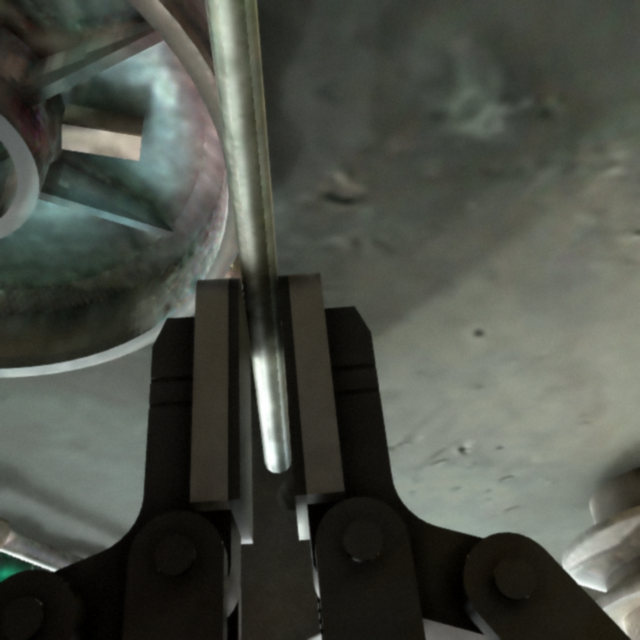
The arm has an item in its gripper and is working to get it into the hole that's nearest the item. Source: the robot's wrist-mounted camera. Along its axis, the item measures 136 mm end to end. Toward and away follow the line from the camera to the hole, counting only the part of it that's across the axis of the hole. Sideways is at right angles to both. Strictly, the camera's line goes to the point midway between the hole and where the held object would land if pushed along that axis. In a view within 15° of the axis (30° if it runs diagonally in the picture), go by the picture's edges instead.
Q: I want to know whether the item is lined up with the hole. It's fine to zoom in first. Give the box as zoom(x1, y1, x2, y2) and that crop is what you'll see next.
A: zoom(170, 340, 380, 550)
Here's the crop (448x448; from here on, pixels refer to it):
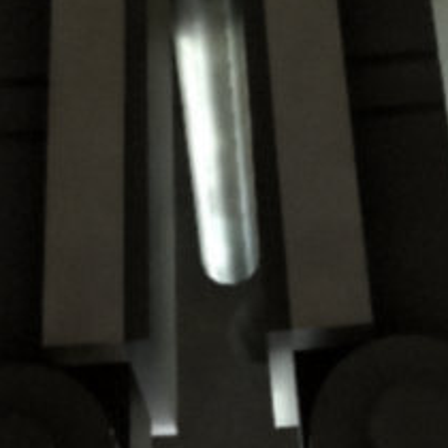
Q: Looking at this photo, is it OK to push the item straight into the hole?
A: Not yet. Tilt the item's rear end 8.8° left, pivoting on its leading end. Move the item 1.5 mm away from the camera. Then slide it straight in.
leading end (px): [230, 259]
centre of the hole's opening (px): [265, 328]
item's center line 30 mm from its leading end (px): [213, 90]
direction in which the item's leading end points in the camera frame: [0.01, 0.64, 0.77]
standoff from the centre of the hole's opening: 19.8 mm
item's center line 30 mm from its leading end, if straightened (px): [160, 101]
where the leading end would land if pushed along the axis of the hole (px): [267, 341]
